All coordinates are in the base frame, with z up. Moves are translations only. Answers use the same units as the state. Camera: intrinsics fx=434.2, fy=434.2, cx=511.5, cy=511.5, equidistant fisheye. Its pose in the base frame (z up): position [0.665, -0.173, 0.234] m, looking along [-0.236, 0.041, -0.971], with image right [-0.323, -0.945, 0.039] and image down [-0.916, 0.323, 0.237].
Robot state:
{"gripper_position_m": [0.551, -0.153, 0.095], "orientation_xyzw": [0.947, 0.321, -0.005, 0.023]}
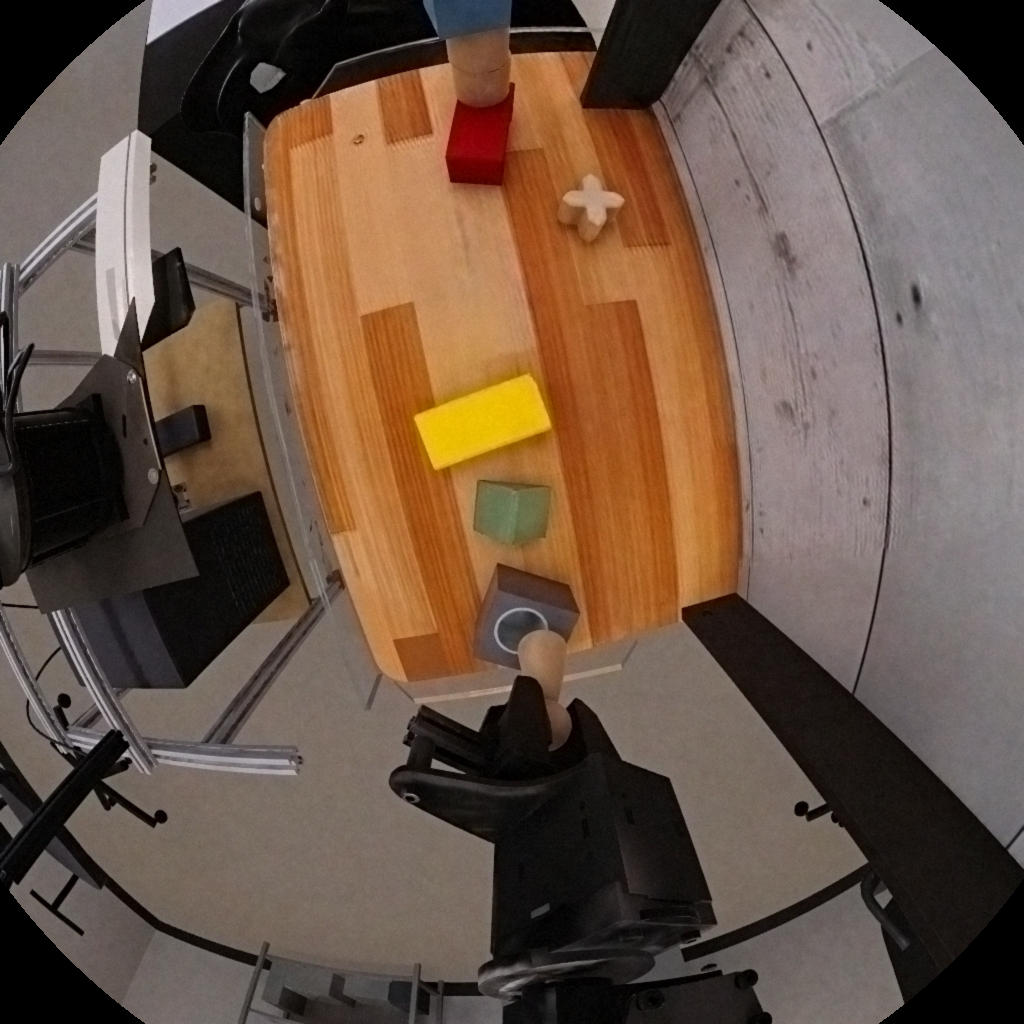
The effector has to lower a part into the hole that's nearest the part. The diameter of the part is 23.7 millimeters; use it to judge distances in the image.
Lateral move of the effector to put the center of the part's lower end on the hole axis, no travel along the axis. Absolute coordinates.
[0.554, -0.145, 0.095]
